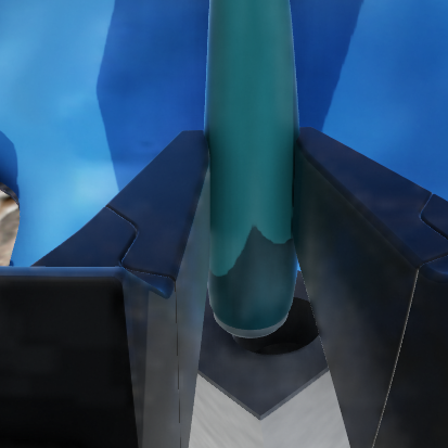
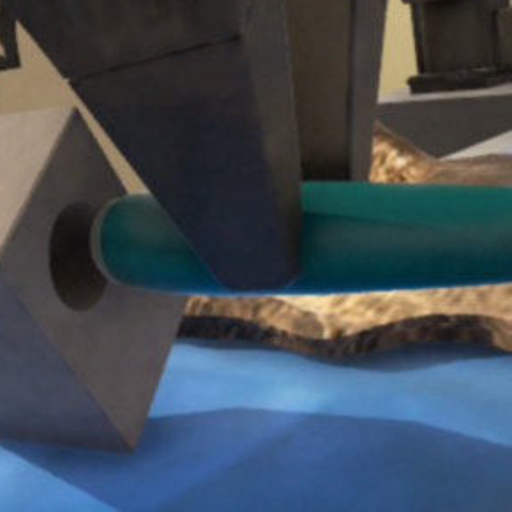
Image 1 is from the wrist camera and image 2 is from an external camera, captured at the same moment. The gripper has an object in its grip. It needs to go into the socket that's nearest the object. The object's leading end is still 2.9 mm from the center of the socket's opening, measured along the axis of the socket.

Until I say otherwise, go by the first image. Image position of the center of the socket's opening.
(277, 324)

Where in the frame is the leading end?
(250, 320)

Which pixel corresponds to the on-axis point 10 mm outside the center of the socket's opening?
(272, 281)

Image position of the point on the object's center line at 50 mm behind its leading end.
(250, 57)

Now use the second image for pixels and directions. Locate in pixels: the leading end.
(111, 241)

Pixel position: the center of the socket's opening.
(80, 256)

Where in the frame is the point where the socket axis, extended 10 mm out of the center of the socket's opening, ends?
(135, 255)

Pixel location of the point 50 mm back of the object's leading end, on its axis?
(419, 236)

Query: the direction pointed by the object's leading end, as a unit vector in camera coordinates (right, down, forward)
[-0.74, 0.06, 0.67]

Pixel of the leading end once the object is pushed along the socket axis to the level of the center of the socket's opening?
(95, 241)

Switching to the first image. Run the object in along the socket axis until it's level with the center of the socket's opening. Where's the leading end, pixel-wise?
(252, 332)

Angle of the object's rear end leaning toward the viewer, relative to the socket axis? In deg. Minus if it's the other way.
1

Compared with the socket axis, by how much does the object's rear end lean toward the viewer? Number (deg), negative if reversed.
1

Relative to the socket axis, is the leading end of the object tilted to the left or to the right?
Left

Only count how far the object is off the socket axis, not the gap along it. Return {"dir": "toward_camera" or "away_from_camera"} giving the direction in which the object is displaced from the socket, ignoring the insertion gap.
{"dir": "toward_camera"}

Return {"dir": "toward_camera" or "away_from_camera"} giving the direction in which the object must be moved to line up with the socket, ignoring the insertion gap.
{"dir": "away_from_camera"}

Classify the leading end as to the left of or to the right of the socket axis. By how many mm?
Left, 4.8 mm

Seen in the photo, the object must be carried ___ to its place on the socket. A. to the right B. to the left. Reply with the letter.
A

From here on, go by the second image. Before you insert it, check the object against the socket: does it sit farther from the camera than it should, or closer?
Farther

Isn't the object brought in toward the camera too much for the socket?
No
